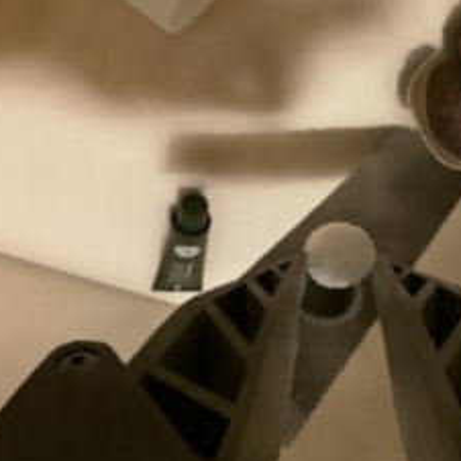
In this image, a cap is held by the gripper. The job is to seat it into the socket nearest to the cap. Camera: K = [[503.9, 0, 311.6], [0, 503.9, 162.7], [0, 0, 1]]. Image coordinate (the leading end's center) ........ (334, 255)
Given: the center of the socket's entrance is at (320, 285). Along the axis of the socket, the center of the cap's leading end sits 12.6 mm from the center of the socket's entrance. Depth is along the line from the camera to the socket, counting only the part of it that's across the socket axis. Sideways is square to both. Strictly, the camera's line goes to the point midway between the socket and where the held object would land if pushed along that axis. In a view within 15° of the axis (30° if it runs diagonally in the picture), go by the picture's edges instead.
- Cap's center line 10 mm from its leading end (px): (344, 254)
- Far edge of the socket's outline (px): (333, 261)
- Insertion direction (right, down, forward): [-0.27, 0.71, 0.65]
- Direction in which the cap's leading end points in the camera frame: [-0.18, 0.20, 0.96]
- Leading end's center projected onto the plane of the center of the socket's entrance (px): (320, 284)

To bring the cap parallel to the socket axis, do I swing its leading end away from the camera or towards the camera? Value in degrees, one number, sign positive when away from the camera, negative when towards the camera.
-33.8
